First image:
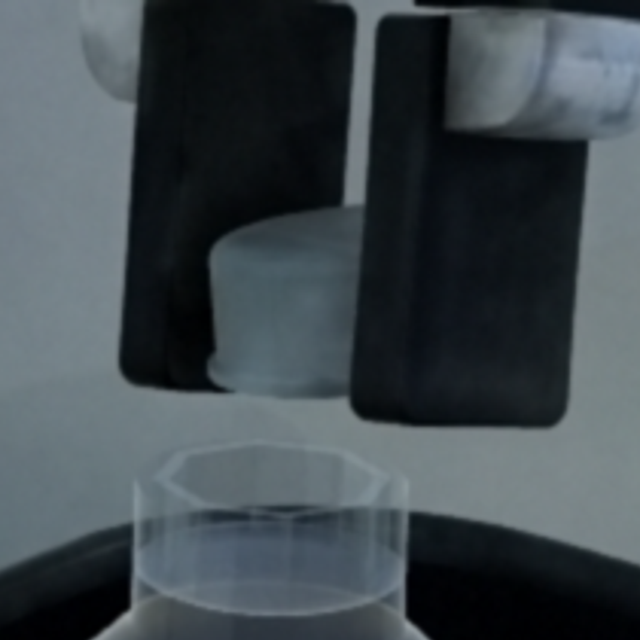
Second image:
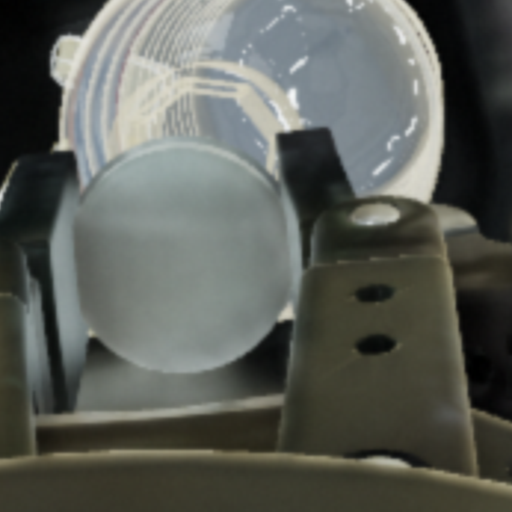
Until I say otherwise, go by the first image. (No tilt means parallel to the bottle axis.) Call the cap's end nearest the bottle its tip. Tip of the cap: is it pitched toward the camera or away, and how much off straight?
Toward, 5°
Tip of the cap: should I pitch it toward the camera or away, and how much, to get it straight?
Away, 5°
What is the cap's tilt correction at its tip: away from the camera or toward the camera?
The tip needs 5° away from the camera.
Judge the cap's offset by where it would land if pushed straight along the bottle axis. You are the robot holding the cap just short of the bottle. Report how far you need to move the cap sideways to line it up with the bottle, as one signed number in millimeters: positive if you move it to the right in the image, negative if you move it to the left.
-8.3 mm
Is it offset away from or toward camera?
Away
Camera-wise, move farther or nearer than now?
Nearer
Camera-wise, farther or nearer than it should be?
Farther
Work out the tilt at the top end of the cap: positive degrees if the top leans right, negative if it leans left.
-8°
